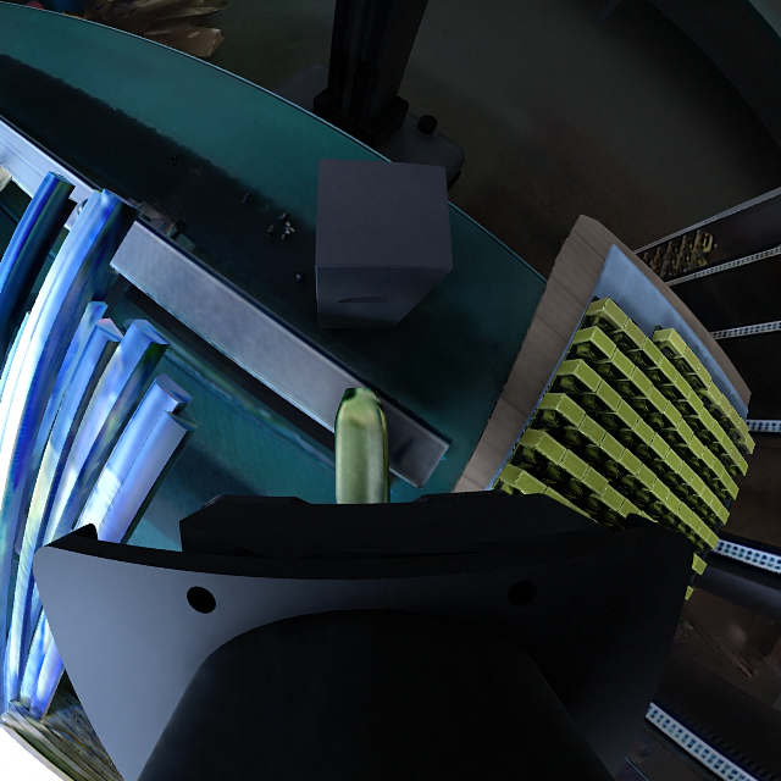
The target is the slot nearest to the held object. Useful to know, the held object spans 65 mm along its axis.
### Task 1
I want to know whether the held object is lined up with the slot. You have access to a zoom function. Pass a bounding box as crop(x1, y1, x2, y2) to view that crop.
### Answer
crop(200, 280, 510, 590)
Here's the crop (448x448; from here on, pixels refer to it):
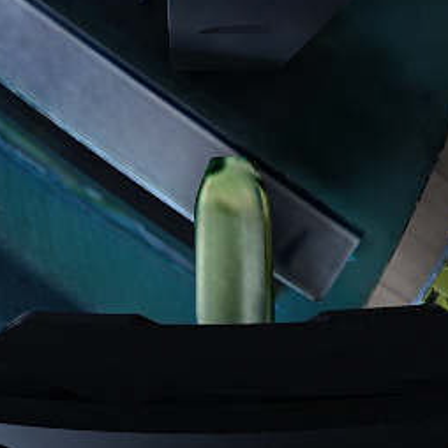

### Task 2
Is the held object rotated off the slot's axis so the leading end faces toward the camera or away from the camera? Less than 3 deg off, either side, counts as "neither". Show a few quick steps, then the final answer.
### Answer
If it were straight, the held object would be seen about 89° from end-on
It's seen about 84° from end-on
Its tail end leans 89 - 84 = 5° toward the camera, so its leading end points away from the camera
Answer: away

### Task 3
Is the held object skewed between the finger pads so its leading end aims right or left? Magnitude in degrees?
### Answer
0 deg

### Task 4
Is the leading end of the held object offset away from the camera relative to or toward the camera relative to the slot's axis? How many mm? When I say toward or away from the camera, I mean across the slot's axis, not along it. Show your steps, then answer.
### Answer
Leading end at [232, 157], slot at [244, 29]
Gap along the axis ≈ 34.3 mm
Pushed straight in, it lands at [230, 25]
Its miss has a component of 4.8 px toward the camera
Scale that way ≈ 0.93 px/mm
Offset = 4.8 / 0.93 = 5.2 mm
Answer: 5.2 mm toward
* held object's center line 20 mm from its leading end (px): [233, 236]
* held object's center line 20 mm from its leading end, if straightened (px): [234, 235]
